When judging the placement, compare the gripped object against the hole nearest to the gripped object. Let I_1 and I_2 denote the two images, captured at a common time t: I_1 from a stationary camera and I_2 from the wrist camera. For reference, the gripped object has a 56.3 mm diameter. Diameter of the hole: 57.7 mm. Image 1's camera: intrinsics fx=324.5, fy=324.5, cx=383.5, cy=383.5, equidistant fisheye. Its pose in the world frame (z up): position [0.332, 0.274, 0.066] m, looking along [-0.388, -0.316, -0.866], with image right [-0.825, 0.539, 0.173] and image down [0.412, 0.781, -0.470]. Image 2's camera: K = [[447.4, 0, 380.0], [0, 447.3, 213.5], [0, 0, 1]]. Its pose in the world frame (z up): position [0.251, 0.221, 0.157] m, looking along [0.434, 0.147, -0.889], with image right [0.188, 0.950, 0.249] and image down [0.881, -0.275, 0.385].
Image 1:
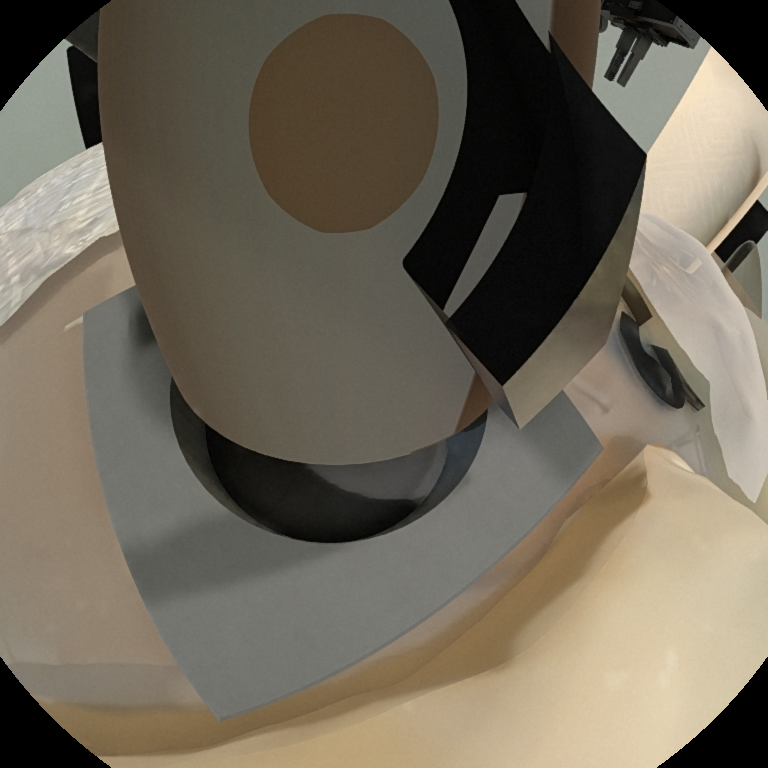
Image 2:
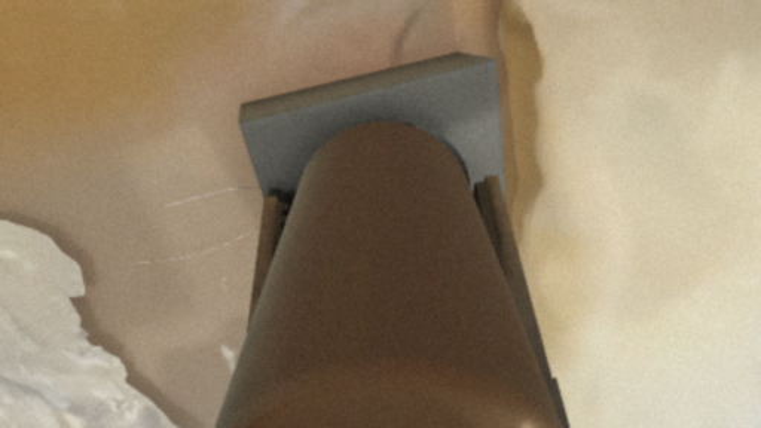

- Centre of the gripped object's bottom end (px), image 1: (341, 312)
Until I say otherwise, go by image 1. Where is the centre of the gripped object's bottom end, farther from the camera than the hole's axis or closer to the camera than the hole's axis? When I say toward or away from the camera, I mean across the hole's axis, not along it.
Farther
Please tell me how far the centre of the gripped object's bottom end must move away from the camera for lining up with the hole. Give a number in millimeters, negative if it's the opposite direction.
-6
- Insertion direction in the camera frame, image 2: [-0.25, -0.38, 0.89]
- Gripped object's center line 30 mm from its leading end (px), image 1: (343, 121)
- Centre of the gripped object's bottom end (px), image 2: (383, 205)
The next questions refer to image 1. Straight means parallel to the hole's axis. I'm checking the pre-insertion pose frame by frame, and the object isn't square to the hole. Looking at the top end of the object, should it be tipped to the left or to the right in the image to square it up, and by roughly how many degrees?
To the right, about 6°
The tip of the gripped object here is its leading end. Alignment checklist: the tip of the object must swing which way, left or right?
left
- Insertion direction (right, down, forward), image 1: [-0.17, 0.47, 0.87]
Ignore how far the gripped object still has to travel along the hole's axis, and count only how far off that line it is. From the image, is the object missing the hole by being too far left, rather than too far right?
No
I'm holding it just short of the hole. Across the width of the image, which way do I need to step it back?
To the left.
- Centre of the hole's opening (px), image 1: (330, 365)
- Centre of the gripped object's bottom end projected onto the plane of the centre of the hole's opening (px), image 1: (339, 336)
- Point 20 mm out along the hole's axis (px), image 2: (411, 228)
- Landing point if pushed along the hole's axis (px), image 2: (378, 198)
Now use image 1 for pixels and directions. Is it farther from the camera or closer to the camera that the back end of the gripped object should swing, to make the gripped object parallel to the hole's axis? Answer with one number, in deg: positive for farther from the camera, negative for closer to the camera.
-13
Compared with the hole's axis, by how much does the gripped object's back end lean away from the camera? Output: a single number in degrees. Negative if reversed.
13
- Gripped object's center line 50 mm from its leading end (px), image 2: (384, 289)
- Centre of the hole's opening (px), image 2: (393, 205)
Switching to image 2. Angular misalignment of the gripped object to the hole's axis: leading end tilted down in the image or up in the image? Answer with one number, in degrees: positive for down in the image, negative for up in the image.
0
